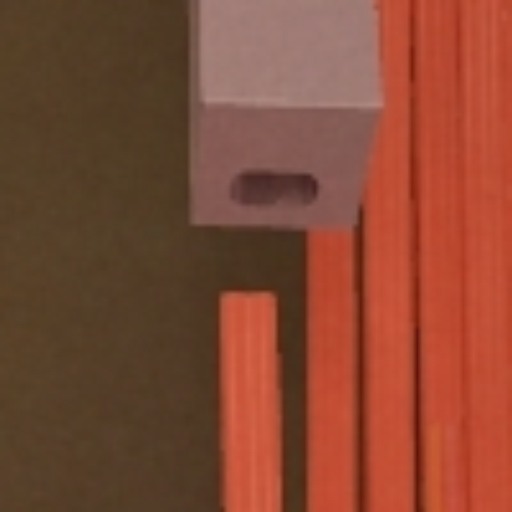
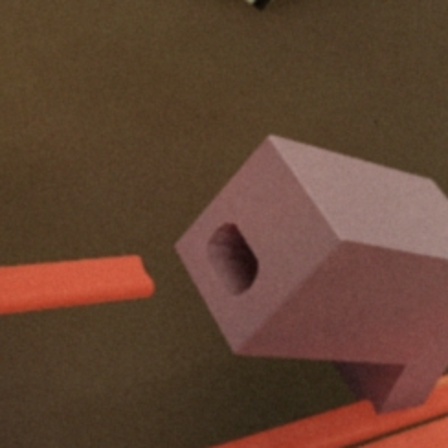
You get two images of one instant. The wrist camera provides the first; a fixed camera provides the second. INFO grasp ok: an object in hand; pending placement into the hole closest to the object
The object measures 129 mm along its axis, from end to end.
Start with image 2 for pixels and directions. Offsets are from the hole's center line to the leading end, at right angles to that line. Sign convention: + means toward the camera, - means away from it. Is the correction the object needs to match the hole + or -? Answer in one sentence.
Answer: The correction is +.

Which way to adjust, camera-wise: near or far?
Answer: Near.

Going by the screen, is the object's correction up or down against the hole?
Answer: The correction is up on the screen.

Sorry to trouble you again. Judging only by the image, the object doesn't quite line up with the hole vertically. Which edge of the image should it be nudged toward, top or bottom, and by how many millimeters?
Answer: Top, 4 mm

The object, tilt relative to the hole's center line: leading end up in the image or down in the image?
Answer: Up

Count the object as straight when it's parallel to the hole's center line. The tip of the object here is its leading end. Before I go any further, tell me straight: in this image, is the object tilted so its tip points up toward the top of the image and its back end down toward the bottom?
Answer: Yes

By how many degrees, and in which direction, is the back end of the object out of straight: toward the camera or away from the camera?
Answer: 8°, away from the camera

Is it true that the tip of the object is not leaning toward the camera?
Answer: No
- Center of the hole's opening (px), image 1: [274, 189]
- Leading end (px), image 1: [247, 296]
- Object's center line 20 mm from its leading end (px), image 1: [252, 460]
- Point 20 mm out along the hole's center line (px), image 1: [278, 334]
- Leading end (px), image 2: [142, 275]
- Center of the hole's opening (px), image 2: [231, 258]
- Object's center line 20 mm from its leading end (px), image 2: [14, 288]
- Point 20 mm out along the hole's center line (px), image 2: [128, 243]
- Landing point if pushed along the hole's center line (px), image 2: [190, 281]
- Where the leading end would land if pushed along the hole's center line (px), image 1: [246, 229]

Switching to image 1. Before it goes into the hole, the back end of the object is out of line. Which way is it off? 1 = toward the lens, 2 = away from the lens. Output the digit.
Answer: 2

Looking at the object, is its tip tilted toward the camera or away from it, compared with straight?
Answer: toward
